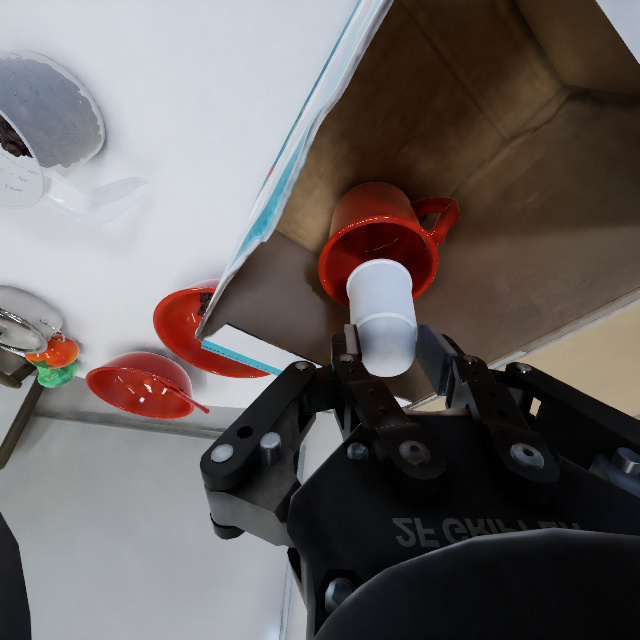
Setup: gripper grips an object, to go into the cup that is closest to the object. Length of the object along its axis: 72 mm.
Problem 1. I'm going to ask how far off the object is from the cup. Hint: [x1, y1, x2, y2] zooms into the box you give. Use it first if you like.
[240, 140, 540, 440]
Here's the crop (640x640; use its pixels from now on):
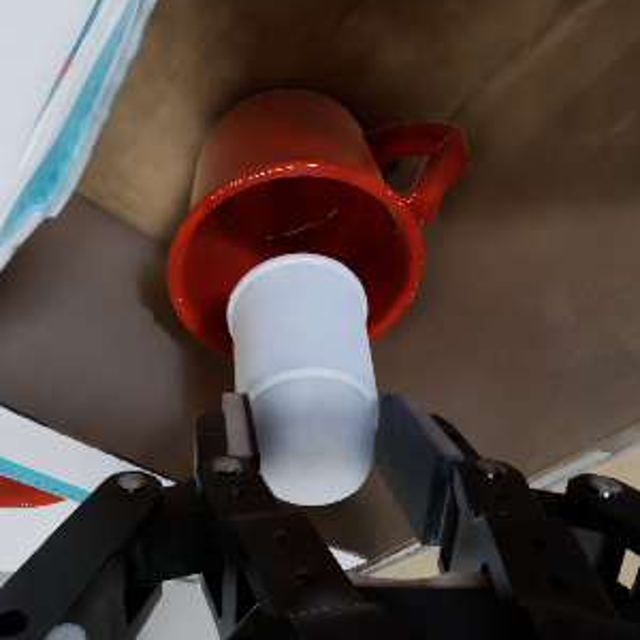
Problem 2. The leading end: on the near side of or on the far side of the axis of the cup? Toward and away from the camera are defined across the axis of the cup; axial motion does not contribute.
Near side
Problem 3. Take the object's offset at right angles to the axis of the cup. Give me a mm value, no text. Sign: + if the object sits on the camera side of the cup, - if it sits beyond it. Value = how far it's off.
3.2
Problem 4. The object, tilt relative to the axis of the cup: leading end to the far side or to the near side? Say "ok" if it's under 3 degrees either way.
Far side
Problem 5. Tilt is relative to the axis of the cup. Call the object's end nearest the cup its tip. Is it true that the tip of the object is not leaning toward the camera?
Yes
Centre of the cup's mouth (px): (291, 281)
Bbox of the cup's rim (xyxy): [177, 175, 411, 362]
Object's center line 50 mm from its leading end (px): (306, 416)
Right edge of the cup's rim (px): (412, 266)
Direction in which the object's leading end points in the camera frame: [0.08, -0.67, 0.74]
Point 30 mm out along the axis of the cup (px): (297, 338)
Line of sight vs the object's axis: 35.8 degrees
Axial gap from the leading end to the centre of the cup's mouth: 20.1 mm
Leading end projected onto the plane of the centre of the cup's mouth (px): (292, 274)
